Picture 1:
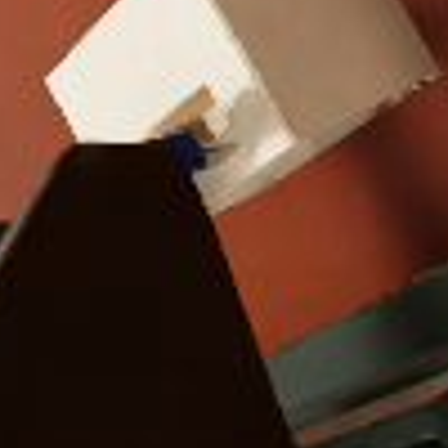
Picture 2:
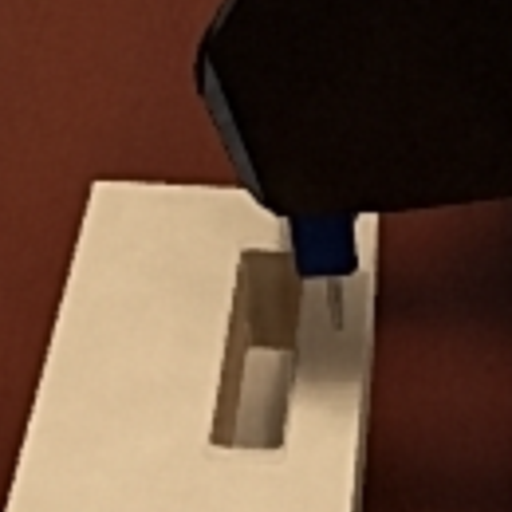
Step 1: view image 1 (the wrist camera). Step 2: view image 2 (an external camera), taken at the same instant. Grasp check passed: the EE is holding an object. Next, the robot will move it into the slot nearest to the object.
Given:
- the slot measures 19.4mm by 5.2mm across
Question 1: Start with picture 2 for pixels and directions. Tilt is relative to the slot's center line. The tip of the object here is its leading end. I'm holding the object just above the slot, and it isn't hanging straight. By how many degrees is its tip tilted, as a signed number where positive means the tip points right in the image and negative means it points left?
6°

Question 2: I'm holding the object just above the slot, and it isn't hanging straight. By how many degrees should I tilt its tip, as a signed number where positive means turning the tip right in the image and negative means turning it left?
-6°

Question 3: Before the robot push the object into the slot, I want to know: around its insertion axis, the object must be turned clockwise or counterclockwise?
Clockwise

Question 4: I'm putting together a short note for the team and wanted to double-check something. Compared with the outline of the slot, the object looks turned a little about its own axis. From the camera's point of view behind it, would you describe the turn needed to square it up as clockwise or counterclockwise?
Clockwise

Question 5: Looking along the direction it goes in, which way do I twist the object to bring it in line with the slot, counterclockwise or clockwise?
Twist it 5° clockwise.

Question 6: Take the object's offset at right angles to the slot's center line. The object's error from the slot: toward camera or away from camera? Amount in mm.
Away from camera, 4.6 mm.

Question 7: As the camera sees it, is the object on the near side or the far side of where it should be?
the far side

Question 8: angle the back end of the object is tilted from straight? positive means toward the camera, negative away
-7°

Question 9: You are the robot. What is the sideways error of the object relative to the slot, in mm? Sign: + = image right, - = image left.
+5.9 mm

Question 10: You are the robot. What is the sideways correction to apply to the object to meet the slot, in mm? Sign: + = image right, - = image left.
-5.9 mm
